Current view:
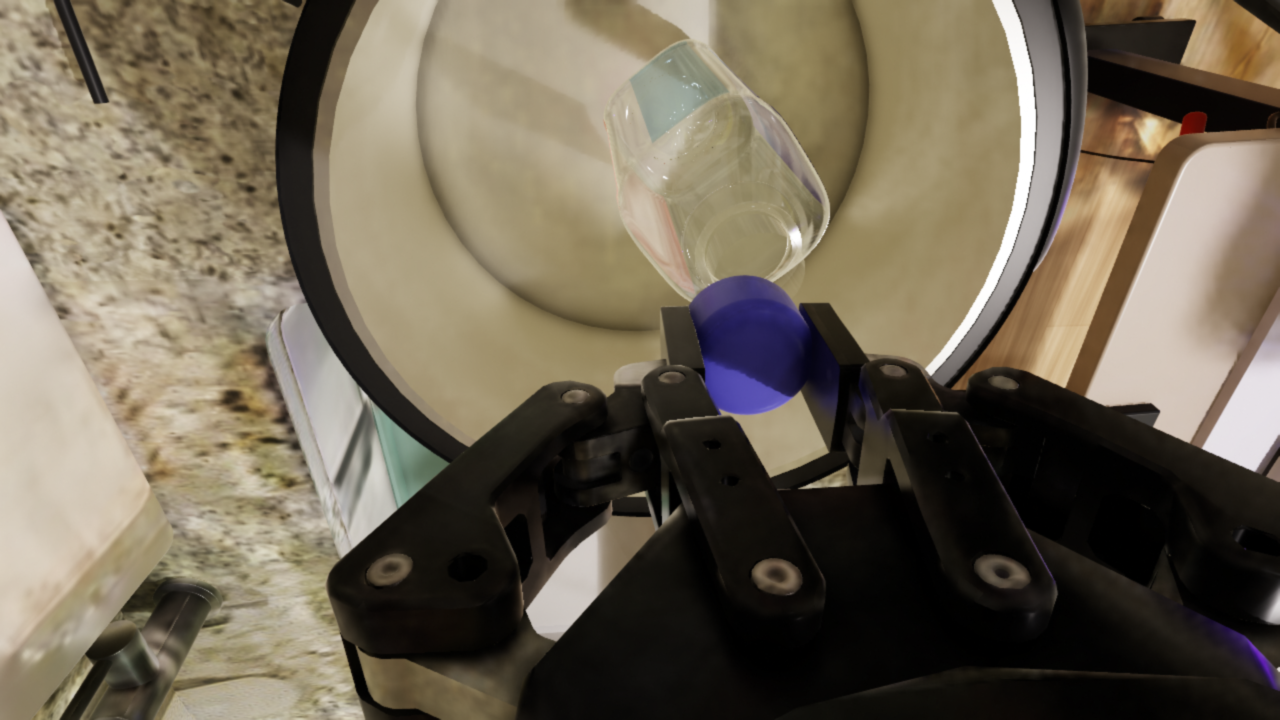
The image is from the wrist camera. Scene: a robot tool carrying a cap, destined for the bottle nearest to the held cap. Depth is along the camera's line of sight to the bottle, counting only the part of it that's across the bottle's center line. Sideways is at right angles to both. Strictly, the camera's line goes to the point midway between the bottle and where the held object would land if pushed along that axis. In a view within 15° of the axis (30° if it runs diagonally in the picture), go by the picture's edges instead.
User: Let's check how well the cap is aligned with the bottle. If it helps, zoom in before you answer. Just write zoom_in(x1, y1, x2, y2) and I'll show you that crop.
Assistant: zoom_in(610, 190, 870, 450)
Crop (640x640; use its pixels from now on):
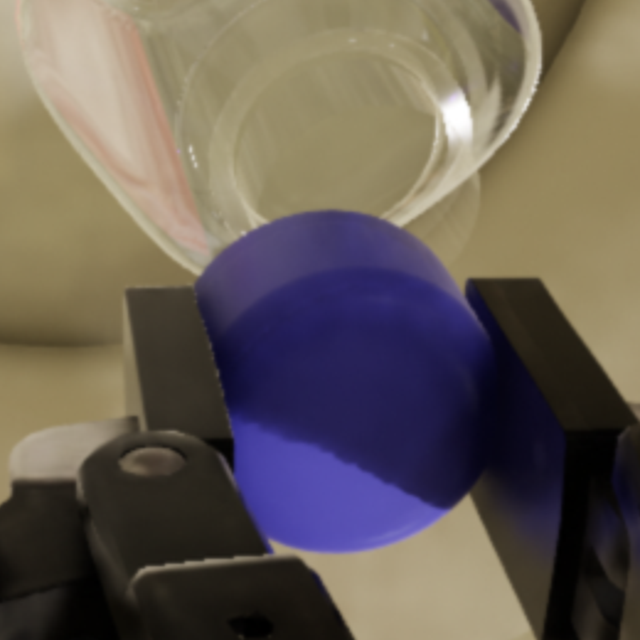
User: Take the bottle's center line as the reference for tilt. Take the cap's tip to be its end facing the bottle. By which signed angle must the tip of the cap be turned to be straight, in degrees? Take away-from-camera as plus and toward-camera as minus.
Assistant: -8°
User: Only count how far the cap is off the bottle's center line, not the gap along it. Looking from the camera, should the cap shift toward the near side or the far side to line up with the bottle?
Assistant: Near side
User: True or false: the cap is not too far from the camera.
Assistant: False
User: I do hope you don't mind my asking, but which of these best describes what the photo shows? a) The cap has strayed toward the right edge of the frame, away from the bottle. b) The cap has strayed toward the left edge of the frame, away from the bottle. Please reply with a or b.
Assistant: b
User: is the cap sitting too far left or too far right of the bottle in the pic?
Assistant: too far left
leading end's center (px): (318, 349)
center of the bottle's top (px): (368, 211)
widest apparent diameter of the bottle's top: 231 px
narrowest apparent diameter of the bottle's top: 194 px
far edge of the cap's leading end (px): (373, 464)
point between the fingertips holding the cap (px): (324, 366)
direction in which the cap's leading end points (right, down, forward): [-0.04, -0.44, 0.90]
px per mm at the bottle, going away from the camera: 7.7
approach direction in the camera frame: [-0.09, -0.56, 0.83]
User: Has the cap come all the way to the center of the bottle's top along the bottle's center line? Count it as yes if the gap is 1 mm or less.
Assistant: no
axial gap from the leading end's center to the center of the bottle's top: 16.3 mm
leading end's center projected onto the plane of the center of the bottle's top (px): (288, 275)
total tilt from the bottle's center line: 9°
